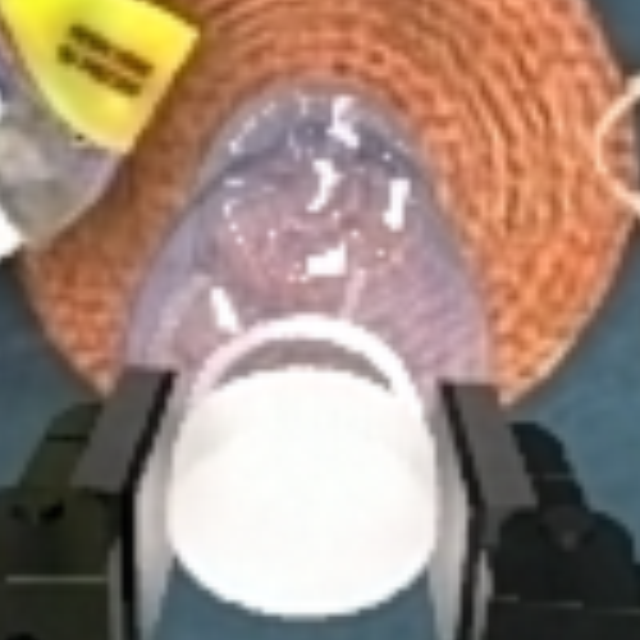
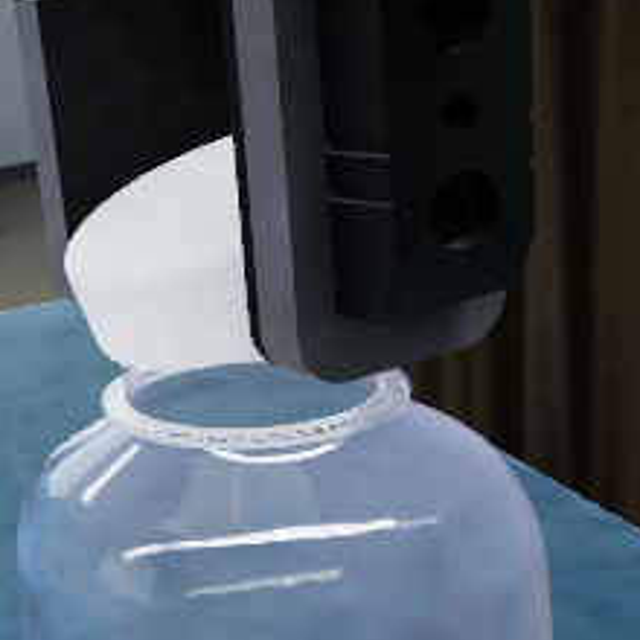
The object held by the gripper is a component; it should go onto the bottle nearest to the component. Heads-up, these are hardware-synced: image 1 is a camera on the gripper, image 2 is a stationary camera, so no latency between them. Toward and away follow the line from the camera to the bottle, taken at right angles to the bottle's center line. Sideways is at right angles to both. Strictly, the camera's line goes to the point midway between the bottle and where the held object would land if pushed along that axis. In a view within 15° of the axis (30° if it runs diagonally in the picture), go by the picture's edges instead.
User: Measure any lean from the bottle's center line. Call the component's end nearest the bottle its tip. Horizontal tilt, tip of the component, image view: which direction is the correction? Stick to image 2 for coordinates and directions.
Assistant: Left
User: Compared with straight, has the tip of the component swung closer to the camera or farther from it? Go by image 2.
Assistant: farther
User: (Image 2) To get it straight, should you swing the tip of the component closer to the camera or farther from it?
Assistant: closer
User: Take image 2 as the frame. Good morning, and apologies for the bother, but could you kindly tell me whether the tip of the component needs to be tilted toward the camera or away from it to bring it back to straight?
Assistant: Toward
